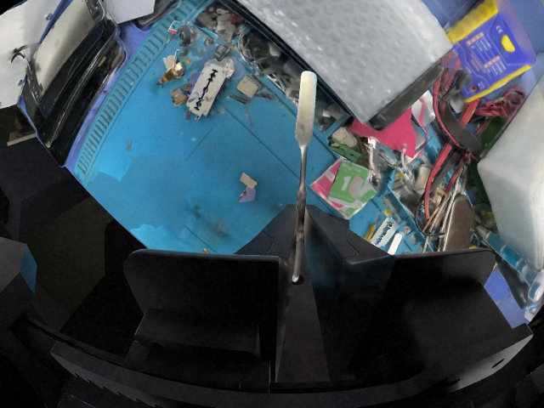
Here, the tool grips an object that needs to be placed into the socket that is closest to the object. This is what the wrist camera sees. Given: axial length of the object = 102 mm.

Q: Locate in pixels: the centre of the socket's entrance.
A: (295, 278)
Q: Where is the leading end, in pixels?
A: (294, 279)
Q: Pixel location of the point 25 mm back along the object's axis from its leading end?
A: (298, 242)
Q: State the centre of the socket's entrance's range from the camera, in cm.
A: 13.7 cm
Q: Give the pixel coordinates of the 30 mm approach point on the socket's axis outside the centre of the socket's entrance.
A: (311, 233)
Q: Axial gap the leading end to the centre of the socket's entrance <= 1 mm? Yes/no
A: yes
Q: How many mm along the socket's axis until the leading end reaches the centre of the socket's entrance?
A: 1.0 mm
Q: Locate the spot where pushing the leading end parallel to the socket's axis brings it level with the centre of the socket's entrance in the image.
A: (294, 280)
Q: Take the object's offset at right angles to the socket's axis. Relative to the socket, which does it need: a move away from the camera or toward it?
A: away
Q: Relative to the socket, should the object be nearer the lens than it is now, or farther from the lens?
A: Farther
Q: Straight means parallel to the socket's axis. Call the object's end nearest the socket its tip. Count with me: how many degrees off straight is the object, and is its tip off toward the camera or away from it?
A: 6 degrees, away from the camera.
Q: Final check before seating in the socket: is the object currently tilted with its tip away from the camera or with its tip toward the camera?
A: It is tilted with its tip 6° away from the camera.
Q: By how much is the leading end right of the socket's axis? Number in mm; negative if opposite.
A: -0.2
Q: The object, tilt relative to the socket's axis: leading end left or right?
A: right
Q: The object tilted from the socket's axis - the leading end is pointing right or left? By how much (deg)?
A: 10 deg right
